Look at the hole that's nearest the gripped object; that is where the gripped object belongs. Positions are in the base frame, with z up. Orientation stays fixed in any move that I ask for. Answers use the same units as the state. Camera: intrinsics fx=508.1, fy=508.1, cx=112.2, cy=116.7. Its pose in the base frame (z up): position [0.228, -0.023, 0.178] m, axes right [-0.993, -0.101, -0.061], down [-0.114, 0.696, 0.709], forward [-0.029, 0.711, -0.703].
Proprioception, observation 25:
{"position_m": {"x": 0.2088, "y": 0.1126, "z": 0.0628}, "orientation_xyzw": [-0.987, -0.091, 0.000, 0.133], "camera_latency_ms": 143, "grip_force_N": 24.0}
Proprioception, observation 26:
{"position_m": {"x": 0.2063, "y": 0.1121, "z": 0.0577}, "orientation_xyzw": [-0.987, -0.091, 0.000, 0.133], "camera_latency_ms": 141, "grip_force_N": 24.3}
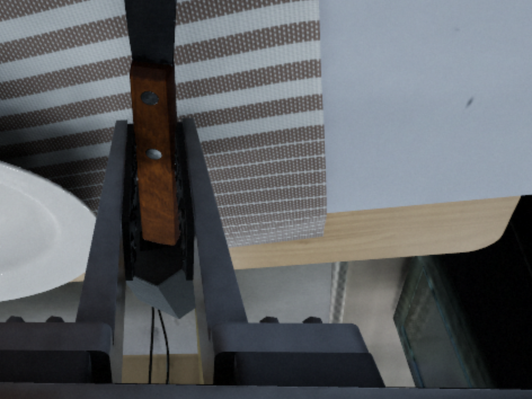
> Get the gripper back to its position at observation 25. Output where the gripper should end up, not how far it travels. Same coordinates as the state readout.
{"x": 0.2088, "y": 0.1126, "z": 0.0628}
